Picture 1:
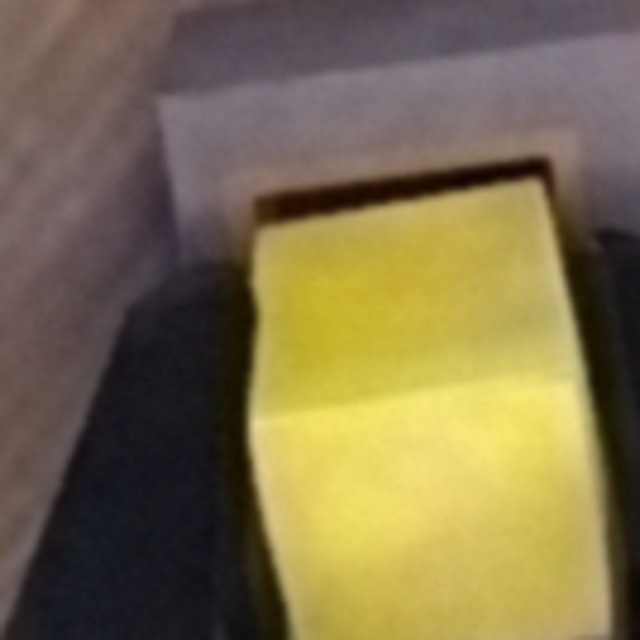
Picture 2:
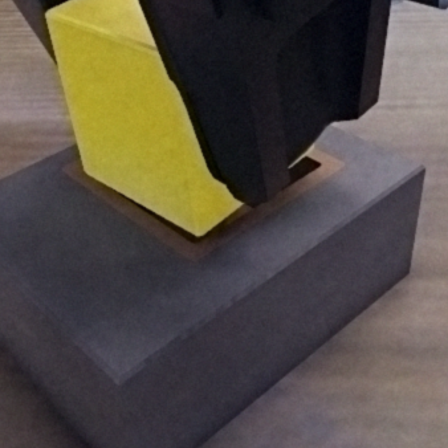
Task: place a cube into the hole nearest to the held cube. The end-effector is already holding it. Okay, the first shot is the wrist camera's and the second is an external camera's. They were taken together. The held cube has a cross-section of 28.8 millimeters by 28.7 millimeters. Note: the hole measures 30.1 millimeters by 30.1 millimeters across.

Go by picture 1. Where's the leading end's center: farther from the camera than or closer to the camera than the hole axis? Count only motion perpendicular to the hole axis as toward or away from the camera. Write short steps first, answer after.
Picture 1: leading end at [423, 319], hole at [420, 307]
Picture 2: leading end at [198, 162], hole at [200, 166]
Let g be the gap along the axis, d the offset away from picture 1's camera, and s the offset to the right in picture 1
s ≈ 0.2 mm
In picture 1 it looks 1.2 mm out along the axis: 0.51 g + 0.86 d = 1.2
In picture 2 it looks 0.7 mm out along the axis: 0.83 g - 0.35 d - 0.43 s = 0.7
Solving: g = 1.2 mm, d = 0.7 mm
So: farther
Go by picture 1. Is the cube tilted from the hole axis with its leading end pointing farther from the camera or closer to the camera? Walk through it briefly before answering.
If it were straight, the cube would be seen about 31° from end-on
It's seen about 35° from end-on
Its back end leans 35 - 31 = 4° farther from the camera, so its leading end points closer to the camera
So: closer
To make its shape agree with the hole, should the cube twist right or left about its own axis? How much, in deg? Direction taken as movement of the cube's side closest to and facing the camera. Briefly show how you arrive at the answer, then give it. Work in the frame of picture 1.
Across its leading end, its midline runs from [285, 343] to [562, 294]
Matched to the hole, that would run from [284, 337] to [563, 301]
So it's rolled about 3° left
So: 3° right
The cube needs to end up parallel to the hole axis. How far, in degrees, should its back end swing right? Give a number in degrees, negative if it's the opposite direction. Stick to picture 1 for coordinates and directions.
1
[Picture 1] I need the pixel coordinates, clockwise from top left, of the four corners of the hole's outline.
[252, 196], [550, 155], [579, 412], [297, 451]
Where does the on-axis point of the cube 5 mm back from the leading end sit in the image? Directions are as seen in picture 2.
[194, 138]
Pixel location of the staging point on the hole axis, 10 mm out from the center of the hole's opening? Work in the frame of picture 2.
[197, 116]
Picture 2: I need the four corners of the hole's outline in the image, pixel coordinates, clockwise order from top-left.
[81, 168], [204, 107], [323, 164], [194, 245]
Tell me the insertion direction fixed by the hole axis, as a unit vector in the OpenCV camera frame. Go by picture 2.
[0.07, 0.83, 0.56]
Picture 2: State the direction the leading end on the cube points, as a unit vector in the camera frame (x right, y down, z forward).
[0.13, 0.80, 0.58]
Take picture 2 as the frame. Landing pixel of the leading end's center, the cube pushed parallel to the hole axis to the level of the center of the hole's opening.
[198, 168]
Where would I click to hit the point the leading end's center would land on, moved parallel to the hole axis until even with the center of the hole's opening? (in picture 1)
[422, 312]
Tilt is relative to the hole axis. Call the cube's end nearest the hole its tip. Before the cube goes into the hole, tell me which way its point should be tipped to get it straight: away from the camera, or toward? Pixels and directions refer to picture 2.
Toward
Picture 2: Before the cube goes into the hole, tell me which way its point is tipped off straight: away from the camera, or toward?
Away
